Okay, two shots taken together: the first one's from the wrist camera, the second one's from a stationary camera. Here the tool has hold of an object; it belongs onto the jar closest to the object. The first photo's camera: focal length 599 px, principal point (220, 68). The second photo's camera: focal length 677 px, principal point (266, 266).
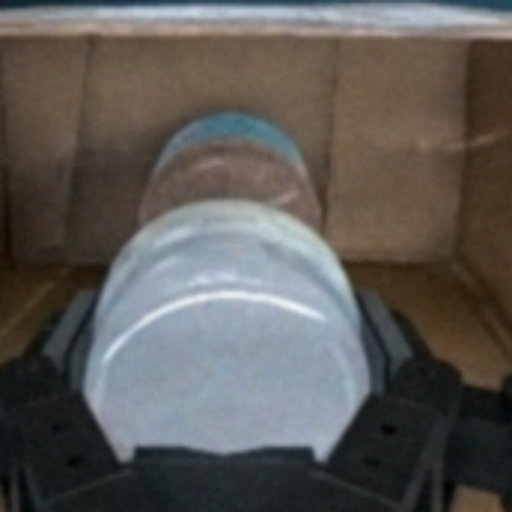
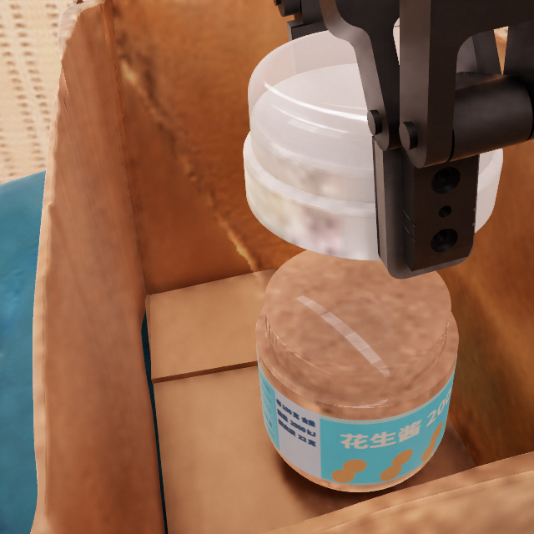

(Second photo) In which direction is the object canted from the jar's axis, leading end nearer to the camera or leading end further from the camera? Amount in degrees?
1° nearer
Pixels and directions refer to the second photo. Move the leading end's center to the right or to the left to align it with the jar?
left
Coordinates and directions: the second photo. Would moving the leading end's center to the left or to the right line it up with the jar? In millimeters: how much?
2.6 mm left
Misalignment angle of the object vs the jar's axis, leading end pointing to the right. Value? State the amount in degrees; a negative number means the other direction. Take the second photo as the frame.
-1
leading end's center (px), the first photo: (227, 317)
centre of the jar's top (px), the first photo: (229, 244)
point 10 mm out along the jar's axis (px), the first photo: (229, 256)
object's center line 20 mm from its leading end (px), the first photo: (227, 363)
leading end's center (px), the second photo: (367, 186)
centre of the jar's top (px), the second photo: (356, 296)
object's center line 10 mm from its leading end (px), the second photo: (369, 156)
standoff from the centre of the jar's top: 42.7 mm
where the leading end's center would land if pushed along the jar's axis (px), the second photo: (364, 296)
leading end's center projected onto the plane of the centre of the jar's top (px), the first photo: (228, 250)
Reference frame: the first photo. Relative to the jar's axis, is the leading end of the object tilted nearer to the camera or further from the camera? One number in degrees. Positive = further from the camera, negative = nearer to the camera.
-1
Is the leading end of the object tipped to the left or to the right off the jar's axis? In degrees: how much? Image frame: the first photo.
0°
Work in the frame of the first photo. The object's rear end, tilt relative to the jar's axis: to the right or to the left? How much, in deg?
0°
